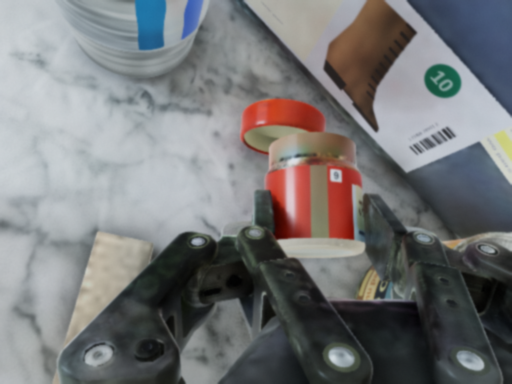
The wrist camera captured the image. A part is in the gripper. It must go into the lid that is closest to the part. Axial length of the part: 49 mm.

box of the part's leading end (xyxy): [269, 131, 355, 163]
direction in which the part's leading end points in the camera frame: [0.02, -0.97, 0.25]
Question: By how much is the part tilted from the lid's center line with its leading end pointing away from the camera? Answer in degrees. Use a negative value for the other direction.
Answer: -1
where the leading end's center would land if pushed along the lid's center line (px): (312, 132)
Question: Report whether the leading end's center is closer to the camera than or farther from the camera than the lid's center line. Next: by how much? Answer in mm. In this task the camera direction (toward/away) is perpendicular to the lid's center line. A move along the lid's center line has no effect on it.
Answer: closer, 14 mm
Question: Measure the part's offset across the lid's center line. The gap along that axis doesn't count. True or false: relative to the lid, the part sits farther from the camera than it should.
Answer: False
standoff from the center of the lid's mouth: 8 mm
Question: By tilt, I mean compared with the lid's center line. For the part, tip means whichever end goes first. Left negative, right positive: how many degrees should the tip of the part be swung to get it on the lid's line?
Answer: 4°
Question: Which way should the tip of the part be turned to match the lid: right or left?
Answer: Right
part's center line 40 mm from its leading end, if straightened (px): (306, 232)
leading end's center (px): (311, 149)
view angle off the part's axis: 69°
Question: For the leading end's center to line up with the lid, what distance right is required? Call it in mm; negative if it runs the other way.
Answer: -15
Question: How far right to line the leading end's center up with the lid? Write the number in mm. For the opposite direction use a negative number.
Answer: -15
